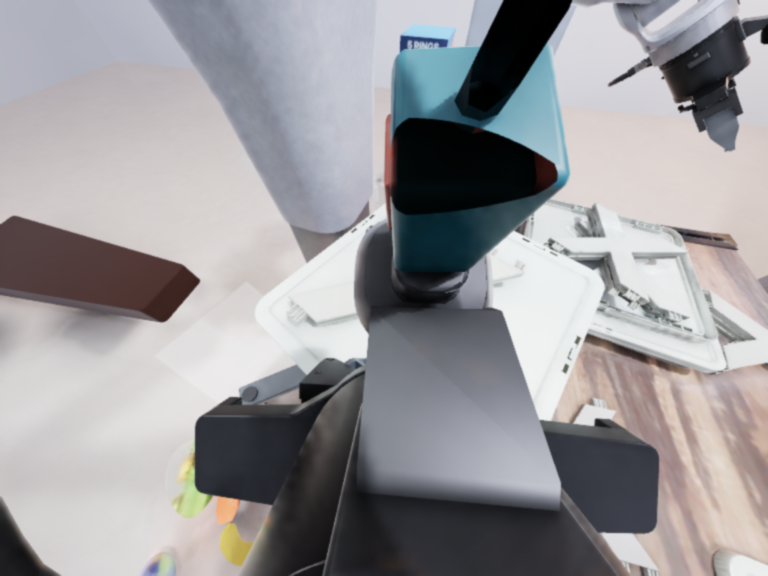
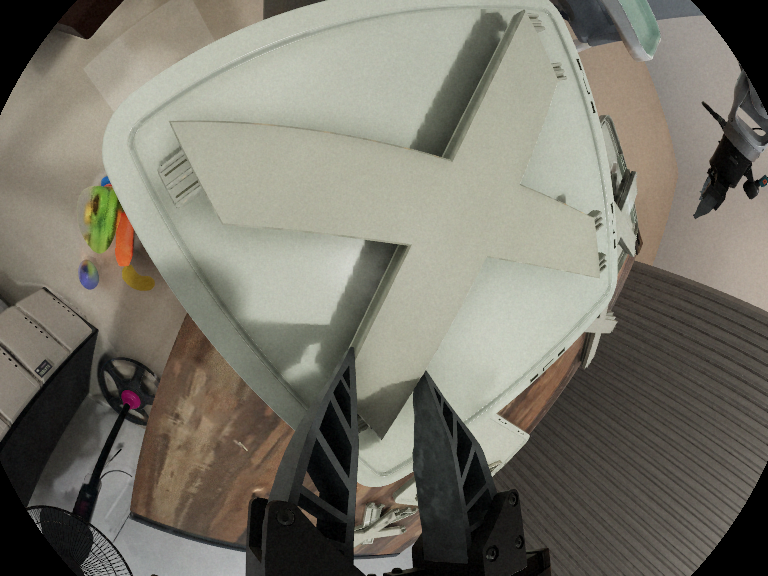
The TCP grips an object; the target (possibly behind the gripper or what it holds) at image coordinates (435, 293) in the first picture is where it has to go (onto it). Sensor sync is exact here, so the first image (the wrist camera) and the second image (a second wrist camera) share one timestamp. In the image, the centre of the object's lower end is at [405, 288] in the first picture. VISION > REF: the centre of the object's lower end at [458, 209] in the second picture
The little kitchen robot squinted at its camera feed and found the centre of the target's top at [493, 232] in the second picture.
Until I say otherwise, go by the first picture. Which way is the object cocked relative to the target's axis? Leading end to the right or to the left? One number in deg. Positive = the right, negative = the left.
2.7
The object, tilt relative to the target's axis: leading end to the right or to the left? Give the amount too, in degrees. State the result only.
right, 2.7 degrees
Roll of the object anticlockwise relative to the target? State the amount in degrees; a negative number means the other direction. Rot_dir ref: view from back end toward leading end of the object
0.3
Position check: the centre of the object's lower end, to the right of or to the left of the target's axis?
left
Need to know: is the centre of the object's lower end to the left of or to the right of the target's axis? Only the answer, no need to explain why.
left
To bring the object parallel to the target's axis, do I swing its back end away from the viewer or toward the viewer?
away
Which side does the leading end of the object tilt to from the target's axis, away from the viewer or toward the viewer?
away
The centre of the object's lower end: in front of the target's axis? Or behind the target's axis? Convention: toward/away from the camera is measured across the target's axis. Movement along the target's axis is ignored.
in front
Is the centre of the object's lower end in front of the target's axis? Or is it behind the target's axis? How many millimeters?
in front, 9.4 mm
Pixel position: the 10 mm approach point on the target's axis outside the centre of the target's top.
[437, 287]
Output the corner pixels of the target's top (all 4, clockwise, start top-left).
[244, 310], [413, 181], [610, 277], [491, 570]
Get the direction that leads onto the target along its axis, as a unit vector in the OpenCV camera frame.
[0.00, 0.53, 0.85]
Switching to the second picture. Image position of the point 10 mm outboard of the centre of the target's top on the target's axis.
[508, 235]
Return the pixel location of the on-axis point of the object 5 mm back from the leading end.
[465, 210]
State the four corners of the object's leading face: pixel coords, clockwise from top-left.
[153, 144], [526, 15], [597, 266], [358, 438]
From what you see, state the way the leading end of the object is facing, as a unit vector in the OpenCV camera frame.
[-0.30, -0.31, 0.90]
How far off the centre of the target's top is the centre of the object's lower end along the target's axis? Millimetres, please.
8.9 mm
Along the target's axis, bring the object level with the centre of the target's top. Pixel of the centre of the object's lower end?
[446, 207]
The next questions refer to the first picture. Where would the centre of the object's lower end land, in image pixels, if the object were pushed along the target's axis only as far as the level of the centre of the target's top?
[405, 293]
